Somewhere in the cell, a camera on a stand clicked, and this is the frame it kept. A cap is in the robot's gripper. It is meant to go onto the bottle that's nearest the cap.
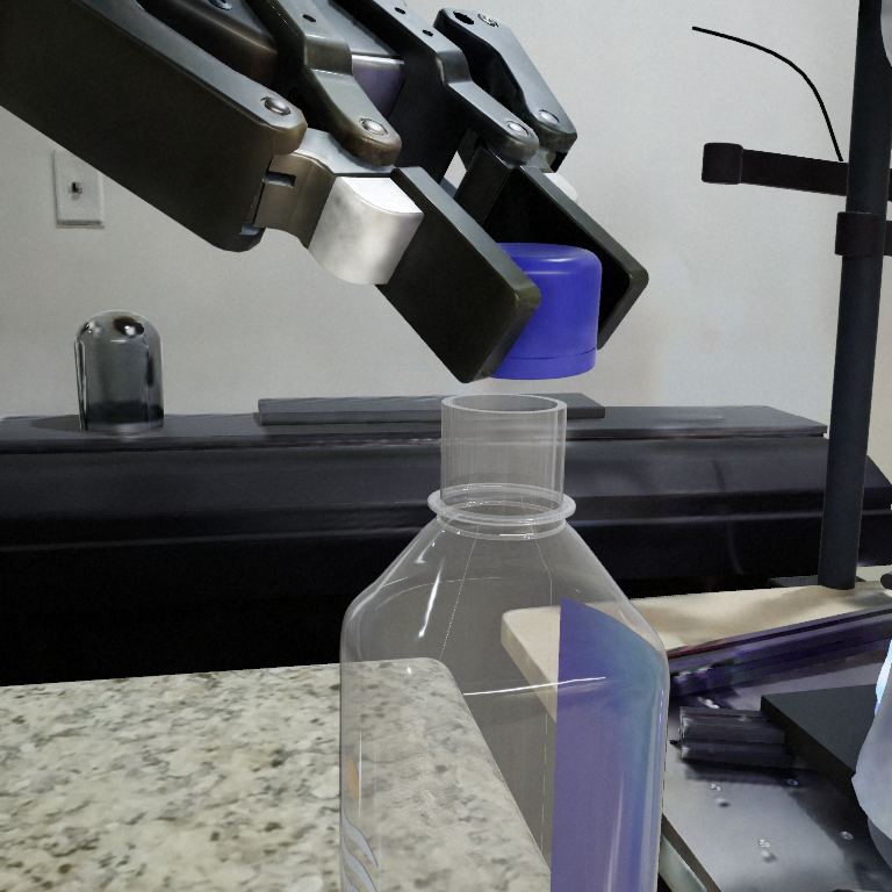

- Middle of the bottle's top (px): (504, 402)
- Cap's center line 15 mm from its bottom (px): (522, 286)
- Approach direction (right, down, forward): [-0.02, 0.98, 0.20]
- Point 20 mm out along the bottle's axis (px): (507, 302)
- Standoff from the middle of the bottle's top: 8.3 mm
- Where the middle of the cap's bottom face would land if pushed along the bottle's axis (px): (518, 403)
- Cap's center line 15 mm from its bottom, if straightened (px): (522, 285)
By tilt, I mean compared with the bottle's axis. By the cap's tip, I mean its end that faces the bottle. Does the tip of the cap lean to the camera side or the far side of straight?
It leans to the far side, by 7°.
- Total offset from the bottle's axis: 2.9 mm
